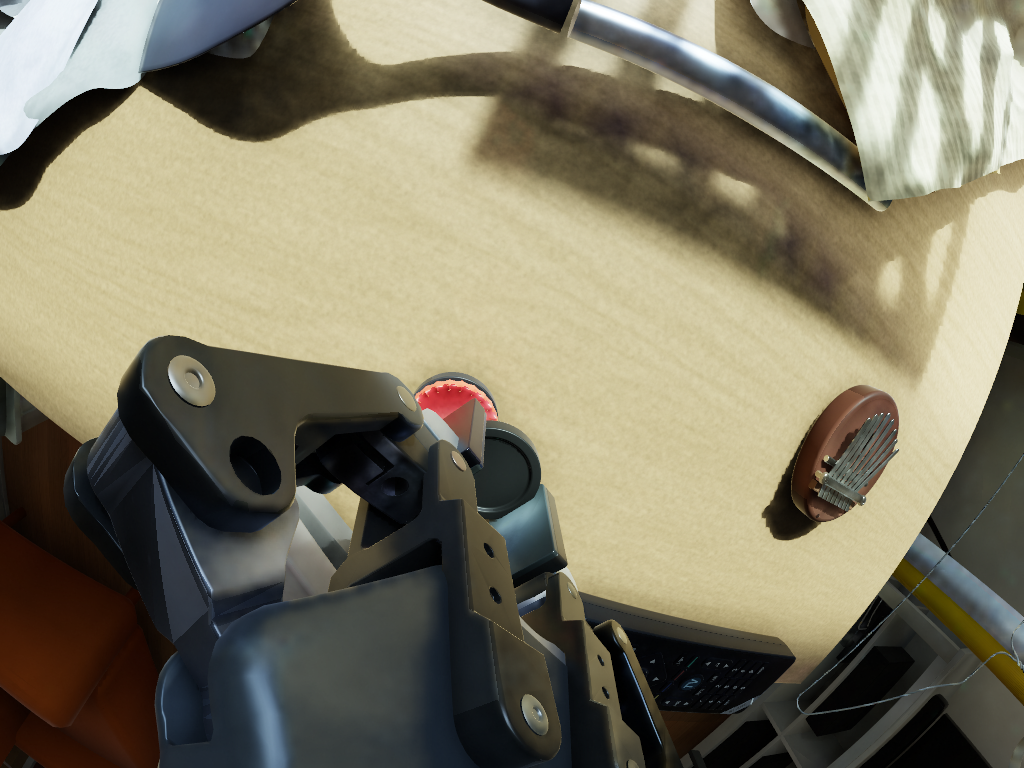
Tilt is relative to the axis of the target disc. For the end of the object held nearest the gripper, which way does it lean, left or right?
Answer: left
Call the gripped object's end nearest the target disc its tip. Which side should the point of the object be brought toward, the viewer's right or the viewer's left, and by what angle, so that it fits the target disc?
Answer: The viewer's left, 4°
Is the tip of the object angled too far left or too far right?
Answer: Too far right
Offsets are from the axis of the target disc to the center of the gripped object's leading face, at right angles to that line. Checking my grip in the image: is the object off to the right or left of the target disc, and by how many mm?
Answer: Right, 12.5 mm
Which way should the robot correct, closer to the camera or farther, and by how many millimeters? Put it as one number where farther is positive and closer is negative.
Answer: -8.1 mm
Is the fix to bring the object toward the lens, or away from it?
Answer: Toward the lens, 8.1 mm.
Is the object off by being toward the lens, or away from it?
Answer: Away from the lens, 8.1 mm.
